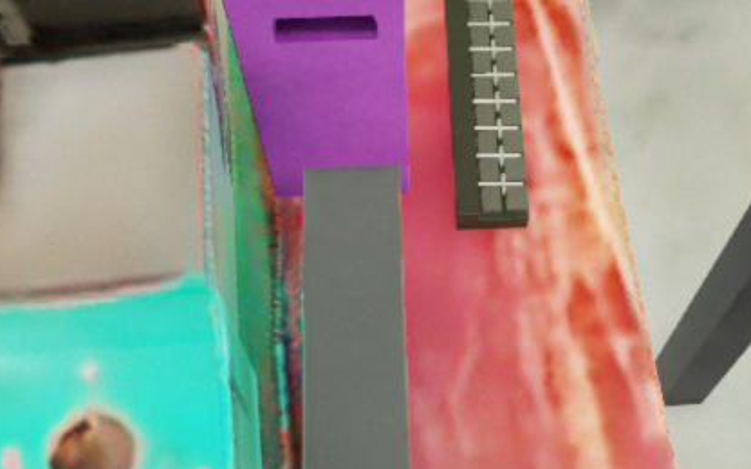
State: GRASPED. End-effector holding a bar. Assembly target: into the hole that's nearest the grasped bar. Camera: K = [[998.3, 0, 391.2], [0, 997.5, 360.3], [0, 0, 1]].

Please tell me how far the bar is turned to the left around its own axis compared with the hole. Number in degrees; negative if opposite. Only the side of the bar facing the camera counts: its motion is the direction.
-1
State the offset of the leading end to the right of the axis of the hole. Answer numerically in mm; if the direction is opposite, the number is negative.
5
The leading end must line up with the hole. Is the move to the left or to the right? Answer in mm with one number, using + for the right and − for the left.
-5
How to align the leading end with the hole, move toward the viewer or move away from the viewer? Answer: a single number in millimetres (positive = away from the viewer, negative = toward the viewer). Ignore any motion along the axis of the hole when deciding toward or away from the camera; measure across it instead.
-1
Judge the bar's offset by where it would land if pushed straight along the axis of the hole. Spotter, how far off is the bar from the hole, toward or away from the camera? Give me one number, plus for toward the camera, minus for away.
-1 mm
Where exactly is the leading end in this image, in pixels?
[351, 168]
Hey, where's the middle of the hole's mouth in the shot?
[325, 29]
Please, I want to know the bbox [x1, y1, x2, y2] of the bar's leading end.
[304, 161, 400, 176]
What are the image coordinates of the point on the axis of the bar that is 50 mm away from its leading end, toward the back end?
[356, 440]
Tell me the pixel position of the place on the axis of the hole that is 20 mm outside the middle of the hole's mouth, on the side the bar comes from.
[324, 121]
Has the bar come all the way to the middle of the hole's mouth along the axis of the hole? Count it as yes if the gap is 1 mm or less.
no
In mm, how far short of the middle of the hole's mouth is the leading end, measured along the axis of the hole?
29 mm
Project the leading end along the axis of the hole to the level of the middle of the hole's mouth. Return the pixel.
[350, 34]
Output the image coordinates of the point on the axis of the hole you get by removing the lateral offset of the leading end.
[324, 164]
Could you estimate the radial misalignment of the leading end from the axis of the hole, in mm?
5 mm
